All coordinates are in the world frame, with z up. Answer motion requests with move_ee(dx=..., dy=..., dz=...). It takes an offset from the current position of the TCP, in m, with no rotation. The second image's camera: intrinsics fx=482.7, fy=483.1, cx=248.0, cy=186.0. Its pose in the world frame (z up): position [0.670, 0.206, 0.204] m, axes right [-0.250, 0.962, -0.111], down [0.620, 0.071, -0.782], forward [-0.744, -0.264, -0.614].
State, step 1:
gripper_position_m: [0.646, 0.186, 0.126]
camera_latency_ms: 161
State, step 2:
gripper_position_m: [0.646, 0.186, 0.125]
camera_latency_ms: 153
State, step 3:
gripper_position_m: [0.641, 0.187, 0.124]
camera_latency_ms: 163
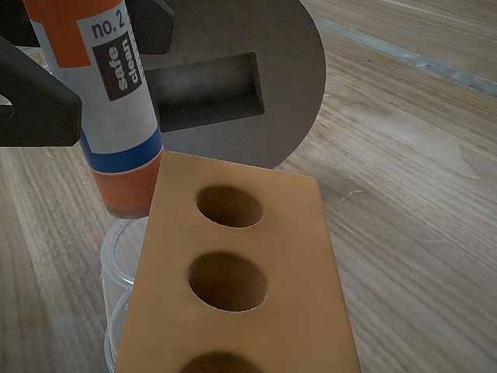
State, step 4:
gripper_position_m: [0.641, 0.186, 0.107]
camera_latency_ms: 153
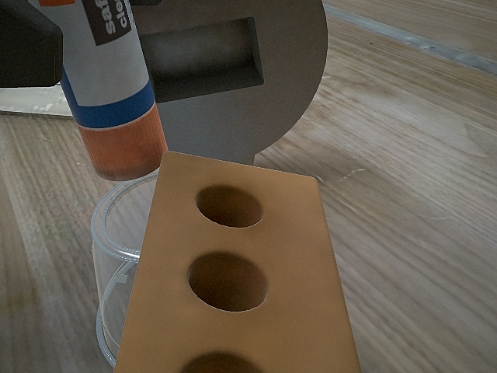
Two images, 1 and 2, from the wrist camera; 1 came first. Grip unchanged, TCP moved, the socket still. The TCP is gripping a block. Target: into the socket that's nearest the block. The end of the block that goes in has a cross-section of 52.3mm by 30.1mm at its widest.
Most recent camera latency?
153 ms
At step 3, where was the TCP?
[0.641, 0.187, 0.124]
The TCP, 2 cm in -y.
move_ee(dx=0.000, dy=-0.020, dz=0.000)
